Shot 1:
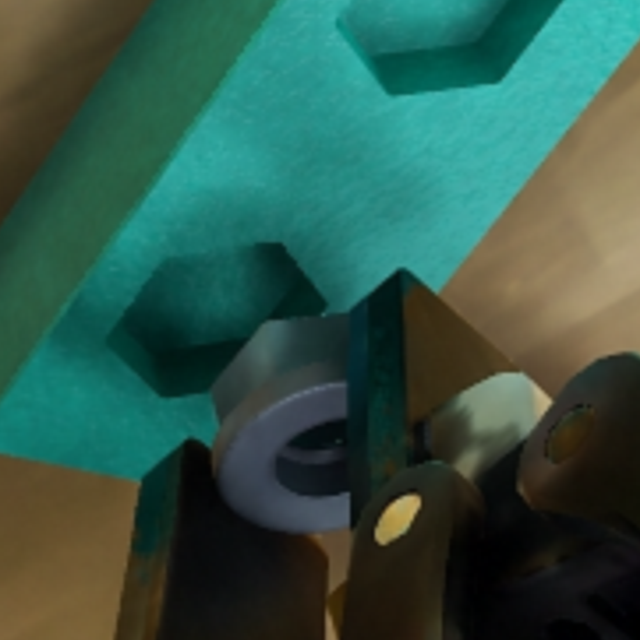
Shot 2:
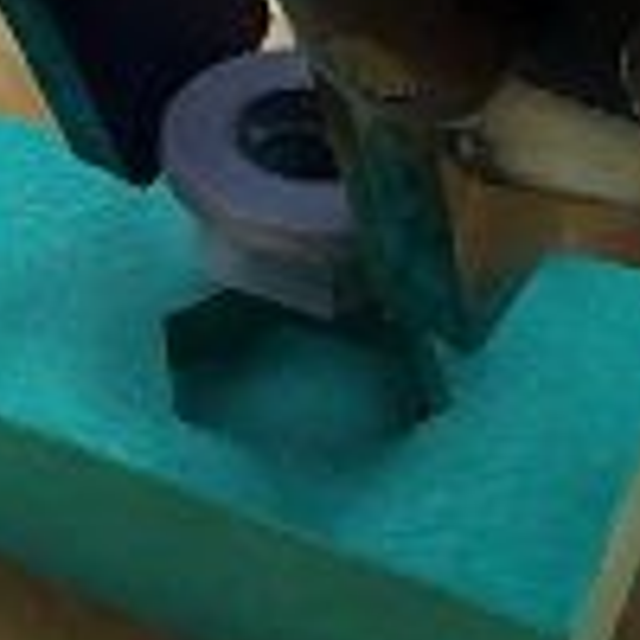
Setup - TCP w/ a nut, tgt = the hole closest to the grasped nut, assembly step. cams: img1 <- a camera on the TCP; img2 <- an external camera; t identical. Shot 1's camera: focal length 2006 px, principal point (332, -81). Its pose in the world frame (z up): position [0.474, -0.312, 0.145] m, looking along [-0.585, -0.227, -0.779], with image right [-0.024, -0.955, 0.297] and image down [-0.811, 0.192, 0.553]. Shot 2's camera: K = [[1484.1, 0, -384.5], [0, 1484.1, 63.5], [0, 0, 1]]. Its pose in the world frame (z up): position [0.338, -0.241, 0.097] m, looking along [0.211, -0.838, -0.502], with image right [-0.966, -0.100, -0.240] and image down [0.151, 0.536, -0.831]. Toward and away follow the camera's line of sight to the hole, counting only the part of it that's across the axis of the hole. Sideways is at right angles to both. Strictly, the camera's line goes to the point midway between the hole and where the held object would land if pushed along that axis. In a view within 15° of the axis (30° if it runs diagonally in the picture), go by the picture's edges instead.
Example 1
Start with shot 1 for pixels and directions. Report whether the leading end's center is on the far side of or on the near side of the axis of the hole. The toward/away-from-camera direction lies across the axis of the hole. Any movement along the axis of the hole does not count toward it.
far side
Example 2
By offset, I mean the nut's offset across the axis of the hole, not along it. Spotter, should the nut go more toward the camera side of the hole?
Yes
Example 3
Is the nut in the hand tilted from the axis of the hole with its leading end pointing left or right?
right
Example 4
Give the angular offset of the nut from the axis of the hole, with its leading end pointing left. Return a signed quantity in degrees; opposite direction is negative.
-4.4
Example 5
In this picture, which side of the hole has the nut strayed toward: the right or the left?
It has strayed toward the right.
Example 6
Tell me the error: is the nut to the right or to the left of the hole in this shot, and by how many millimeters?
To the right, 7 millimeters
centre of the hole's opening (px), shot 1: (218, 322)
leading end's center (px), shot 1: (306, 373)
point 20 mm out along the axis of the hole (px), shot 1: (268, 462)
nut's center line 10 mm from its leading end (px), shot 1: (327, 446)
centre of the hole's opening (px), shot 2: (300, 361)
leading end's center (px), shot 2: (305, 233)
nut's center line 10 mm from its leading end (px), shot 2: (309, 148)
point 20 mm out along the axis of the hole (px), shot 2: (298, 180)
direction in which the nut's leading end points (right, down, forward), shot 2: [0.23, 0.79, 0.57]
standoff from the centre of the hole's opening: 0.008 m
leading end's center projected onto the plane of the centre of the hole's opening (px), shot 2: (306, 299)
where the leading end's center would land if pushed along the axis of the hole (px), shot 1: (286, 322)
